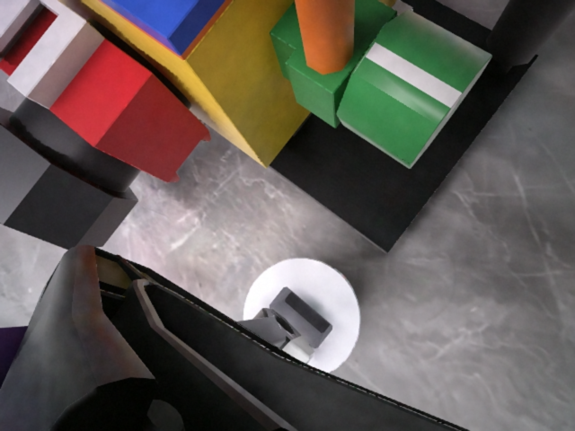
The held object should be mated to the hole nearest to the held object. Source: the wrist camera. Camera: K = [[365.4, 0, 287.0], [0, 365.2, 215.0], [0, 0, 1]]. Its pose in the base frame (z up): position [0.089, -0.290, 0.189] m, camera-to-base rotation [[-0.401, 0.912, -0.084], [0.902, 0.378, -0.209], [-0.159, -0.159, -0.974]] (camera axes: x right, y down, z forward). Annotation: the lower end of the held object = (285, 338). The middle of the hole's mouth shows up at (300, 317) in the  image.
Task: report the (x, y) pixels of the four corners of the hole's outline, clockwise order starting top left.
(285, 285), (334, 327), (316, 350), (267, 307)

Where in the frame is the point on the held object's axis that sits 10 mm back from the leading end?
(278, 340)

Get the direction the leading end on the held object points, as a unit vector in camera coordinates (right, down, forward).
[0.24, 0.22, 0.95]

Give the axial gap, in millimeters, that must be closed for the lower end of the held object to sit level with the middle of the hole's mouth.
Hard to tell when looking along the axis: probably 0 to 7 mm. A look from the side would settle it.

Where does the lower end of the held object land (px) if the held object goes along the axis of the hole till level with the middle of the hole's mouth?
(287, 336)

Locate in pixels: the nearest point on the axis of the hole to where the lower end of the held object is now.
(298, 318)

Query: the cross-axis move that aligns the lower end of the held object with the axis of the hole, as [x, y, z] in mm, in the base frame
[-8.4, 1.6, 0.0]

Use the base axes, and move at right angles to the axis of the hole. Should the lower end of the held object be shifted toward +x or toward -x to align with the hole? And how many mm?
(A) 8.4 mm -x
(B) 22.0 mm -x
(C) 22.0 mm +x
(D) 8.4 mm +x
A

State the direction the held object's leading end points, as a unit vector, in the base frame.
[0.03, 0.10, -0.99]

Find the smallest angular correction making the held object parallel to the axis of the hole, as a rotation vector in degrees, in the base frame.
[-6, 2, 0]

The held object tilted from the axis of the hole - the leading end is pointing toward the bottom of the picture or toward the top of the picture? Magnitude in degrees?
4 degrees down

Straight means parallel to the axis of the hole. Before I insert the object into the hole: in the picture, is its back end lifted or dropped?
Lifted

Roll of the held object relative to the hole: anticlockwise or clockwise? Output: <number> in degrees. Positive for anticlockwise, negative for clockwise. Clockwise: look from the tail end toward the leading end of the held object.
-3

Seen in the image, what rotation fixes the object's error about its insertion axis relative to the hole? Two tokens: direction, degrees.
anticlockwise 3

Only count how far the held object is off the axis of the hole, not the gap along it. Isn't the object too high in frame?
No

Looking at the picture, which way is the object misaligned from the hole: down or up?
Down

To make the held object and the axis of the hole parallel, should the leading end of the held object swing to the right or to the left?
Left

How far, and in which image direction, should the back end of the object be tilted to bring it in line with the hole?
5° to the right

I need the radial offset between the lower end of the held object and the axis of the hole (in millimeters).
8.5

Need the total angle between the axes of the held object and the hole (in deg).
6
